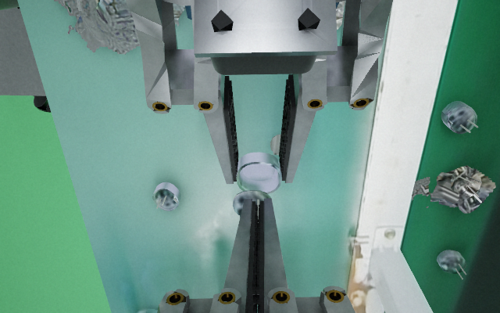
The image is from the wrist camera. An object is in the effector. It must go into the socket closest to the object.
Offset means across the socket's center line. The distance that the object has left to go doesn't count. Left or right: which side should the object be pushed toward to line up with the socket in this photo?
right

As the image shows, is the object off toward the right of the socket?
No

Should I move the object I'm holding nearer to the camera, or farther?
I should move it nearer.

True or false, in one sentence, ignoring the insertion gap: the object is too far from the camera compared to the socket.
True, it is too far from the camera.

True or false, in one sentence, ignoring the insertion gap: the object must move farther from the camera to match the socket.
False, it must not move farther from the camera.
